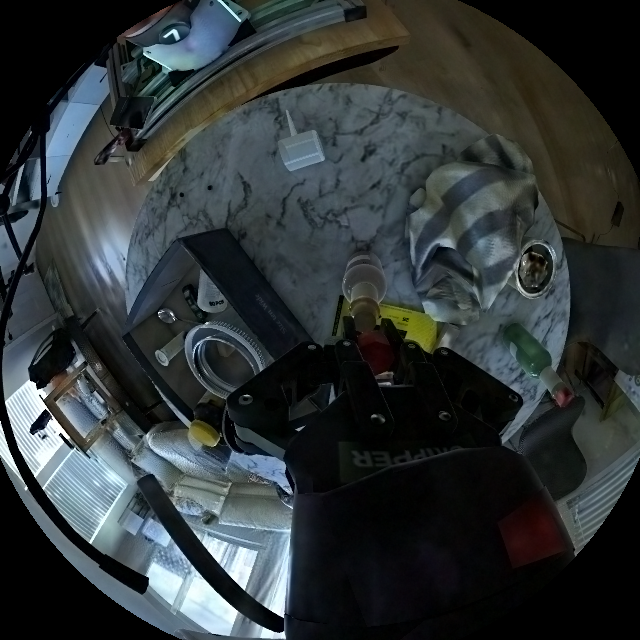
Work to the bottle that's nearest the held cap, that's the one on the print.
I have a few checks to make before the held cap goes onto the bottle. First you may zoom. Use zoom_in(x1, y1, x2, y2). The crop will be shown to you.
zoom_in(300, 280, 400, 380)
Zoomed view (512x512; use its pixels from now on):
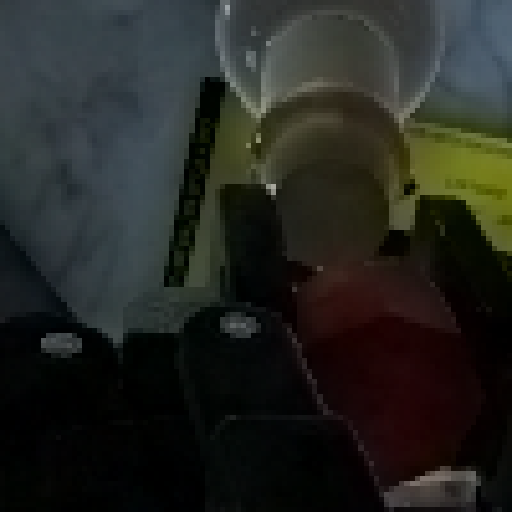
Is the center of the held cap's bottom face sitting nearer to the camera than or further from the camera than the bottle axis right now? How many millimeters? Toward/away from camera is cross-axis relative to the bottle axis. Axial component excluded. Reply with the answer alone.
1 mm further
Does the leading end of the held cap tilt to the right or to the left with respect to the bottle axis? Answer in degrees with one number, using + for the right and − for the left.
-9
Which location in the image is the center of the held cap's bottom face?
(361, 345)
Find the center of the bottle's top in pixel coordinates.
(329, 216)
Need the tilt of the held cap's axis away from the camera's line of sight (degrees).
31
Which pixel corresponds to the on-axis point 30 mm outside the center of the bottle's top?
(326, 324)
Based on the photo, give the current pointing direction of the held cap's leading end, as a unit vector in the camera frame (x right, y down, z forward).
[0.01, -0.38, 0.92]
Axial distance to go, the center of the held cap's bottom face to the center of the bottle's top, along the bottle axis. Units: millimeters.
34 mm
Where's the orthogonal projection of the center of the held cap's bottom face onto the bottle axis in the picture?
(326, 339)
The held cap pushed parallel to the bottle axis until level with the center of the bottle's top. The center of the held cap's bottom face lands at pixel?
(359, 221)
